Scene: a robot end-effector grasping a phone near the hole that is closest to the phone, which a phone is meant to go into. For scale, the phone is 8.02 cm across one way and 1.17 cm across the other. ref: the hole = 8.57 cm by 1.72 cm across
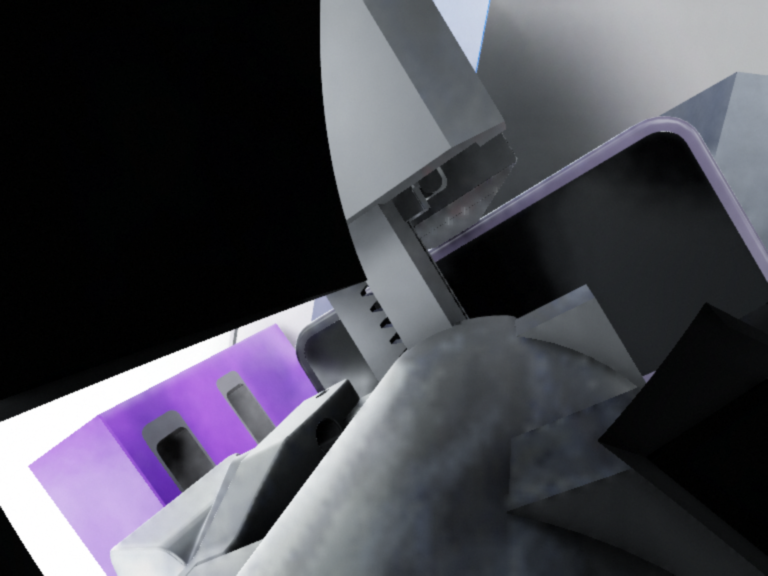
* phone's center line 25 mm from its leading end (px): (385, 390)
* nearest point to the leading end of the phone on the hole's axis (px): (347, 431)
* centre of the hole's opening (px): (290, 467)
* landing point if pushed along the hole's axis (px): (281, 451)
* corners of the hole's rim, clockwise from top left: (224, 394), (242, 381), (350, 534), (342, 560)
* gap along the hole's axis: 31.2 mm

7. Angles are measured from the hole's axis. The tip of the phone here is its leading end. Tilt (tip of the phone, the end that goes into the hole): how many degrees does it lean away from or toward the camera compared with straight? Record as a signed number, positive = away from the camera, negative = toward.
7°

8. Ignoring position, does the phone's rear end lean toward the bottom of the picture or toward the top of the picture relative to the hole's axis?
down
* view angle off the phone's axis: 60 degrees
